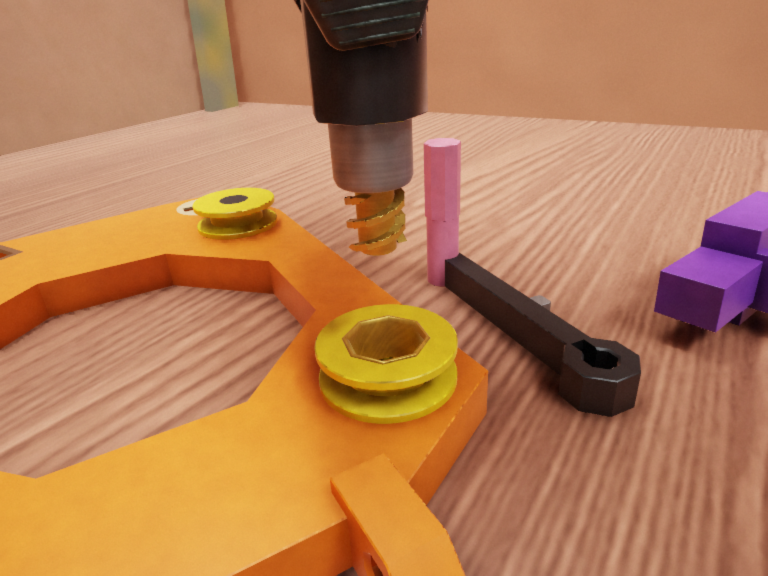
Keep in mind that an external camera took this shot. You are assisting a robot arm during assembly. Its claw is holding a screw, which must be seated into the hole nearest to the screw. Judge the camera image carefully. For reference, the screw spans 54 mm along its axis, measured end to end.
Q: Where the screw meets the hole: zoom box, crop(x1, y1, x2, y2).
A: crop(180, 90, 630, 540)
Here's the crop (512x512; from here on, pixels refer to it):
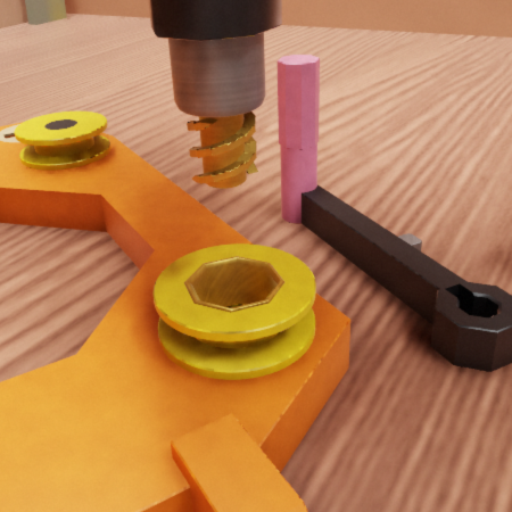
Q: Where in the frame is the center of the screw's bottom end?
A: (225, 180)
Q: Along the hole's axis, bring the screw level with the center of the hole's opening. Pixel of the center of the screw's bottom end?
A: (232, 289)
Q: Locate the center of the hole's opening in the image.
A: (233, 281)
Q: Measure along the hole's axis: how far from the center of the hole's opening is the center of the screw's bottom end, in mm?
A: 24.4 mm
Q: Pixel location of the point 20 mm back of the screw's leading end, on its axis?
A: (218, 73)
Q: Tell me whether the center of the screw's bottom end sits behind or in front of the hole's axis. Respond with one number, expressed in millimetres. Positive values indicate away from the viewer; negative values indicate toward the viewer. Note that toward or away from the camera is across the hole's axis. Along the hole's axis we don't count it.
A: -3.2
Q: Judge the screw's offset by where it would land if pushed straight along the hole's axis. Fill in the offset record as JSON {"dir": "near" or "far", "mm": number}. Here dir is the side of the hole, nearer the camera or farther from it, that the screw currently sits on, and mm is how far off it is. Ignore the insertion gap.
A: {"dir": "near", "mm": 3.2}
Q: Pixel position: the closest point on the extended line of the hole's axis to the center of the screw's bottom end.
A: (227, 173)
